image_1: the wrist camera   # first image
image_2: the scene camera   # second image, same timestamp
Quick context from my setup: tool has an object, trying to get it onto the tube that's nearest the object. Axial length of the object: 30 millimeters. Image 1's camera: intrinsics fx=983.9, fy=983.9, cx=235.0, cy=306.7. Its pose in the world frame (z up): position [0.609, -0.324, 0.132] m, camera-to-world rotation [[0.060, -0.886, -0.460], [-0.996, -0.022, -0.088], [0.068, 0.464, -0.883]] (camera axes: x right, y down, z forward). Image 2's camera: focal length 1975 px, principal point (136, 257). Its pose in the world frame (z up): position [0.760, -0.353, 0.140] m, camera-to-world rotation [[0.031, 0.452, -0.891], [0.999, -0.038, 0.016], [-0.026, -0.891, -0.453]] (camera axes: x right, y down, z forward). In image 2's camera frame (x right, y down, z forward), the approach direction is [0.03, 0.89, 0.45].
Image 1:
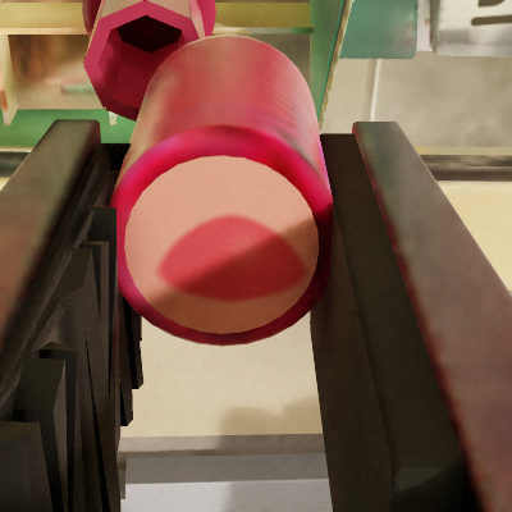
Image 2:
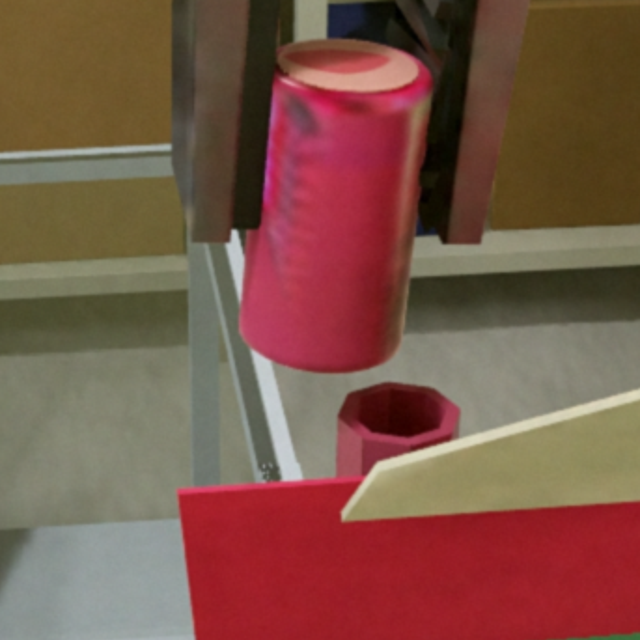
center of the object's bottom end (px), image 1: (228, 121)
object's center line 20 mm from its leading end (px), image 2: (337, 160)
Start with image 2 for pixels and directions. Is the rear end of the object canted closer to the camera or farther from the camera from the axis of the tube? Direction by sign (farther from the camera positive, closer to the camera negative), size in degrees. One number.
1
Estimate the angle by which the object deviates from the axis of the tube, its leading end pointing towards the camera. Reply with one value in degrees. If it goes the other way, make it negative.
1
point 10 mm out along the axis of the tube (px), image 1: (146, 91)
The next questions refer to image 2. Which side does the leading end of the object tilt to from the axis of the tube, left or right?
left
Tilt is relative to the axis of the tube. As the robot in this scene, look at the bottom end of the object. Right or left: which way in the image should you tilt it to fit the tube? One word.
right
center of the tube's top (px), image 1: (147, 64)
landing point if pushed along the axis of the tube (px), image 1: (223, 99)
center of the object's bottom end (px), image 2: (319, 335)
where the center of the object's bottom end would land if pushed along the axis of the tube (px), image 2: (318, 399)
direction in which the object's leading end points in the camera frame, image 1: [0.01, -0.47, 0.88]
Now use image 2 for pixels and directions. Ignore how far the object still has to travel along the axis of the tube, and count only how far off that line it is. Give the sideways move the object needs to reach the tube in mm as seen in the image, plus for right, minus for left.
+8 mm
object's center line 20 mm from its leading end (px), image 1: (224, 196)
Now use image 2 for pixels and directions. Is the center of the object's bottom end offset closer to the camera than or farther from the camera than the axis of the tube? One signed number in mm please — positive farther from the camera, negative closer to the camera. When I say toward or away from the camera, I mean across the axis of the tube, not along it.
2
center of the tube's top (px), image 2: (398, 412)
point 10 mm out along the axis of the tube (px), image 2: (401, 329)
